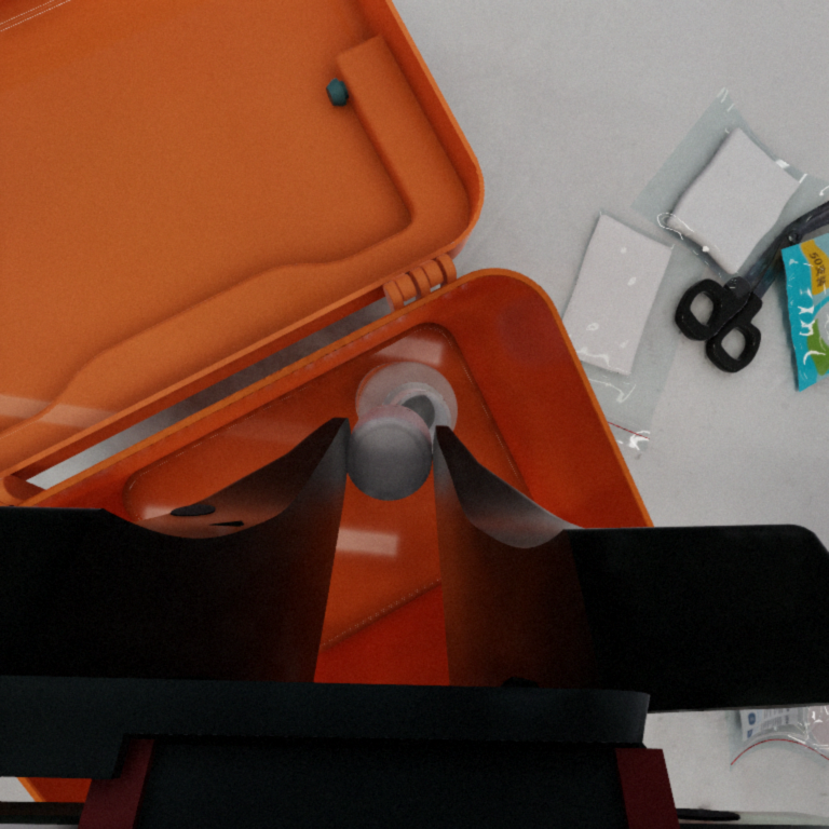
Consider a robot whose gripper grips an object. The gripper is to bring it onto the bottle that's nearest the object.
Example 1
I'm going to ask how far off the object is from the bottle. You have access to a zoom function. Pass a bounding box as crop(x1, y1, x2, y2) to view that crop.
crop(270, 320, 480, 530)
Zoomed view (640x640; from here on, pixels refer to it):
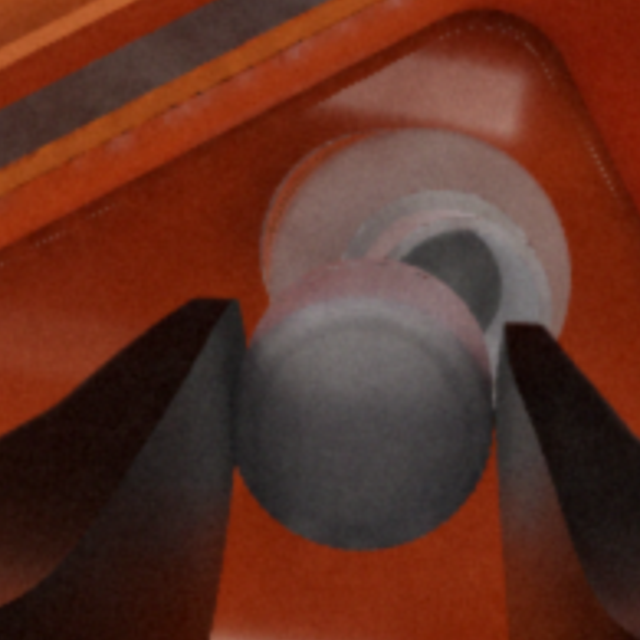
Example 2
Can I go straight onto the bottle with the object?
No. Tilt the object's back end 8 degrees to the right and 5 degrees toward the top of the picture, pivoting on its leading end. Move the object 12.5 mm to the right and 6.5 mm toward the top of the picture. Then push it straight on.
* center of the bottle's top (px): [461, 309]
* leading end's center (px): [368, 377]
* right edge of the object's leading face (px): [490, 379]
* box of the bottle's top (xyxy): [369, 216, 552, 401]
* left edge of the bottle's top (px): [368, 311]
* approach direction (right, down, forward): [-0.14, -0.10, 0.98]
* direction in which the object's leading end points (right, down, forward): [-0.01, -0.19, 0.98]
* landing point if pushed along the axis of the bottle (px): [360, 363]
